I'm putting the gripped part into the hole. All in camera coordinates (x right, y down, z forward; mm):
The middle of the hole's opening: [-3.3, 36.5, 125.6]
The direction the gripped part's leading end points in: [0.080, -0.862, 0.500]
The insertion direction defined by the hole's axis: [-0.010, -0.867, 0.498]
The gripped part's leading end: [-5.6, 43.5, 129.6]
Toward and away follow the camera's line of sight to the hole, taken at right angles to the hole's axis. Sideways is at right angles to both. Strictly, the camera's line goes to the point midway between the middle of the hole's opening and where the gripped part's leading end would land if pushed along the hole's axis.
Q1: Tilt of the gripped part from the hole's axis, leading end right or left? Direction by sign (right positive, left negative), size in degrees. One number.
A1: 5

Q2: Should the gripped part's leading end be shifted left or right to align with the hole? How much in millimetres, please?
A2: right, 2 mm

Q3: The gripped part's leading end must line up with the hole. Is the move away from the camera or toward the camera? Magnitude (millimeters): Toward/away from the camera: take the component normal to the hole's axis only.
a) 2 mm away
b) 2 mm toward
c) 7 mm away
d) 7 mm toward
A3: d
